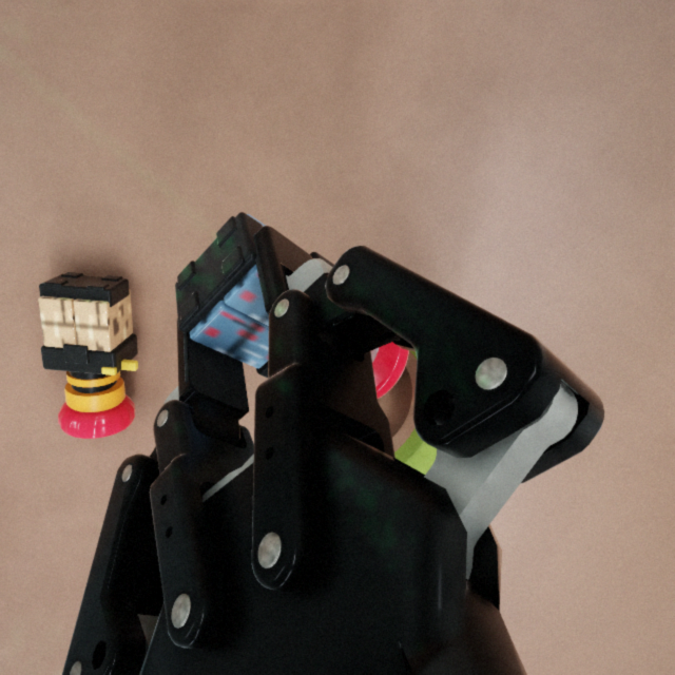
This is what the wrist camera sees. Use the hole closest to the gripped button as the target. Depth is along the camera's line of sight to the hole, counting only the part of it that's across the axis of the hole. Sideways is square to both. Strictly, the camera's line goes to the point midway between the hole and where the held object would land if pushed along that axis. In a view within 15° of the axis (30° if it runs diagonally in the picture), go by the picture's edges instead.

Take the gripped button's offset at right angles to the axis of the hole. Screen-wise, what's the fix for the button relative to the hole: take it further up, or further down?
Take it further down on the screen.
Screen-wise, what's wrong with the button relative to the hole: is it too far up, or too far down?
It's too far up on the screen.
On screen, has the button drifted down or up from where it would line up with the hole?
Up
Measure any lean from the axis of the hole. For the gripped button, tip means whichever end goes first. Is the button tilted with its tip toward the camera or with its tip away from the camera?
It's tilted 6° with its tip toward the camera.
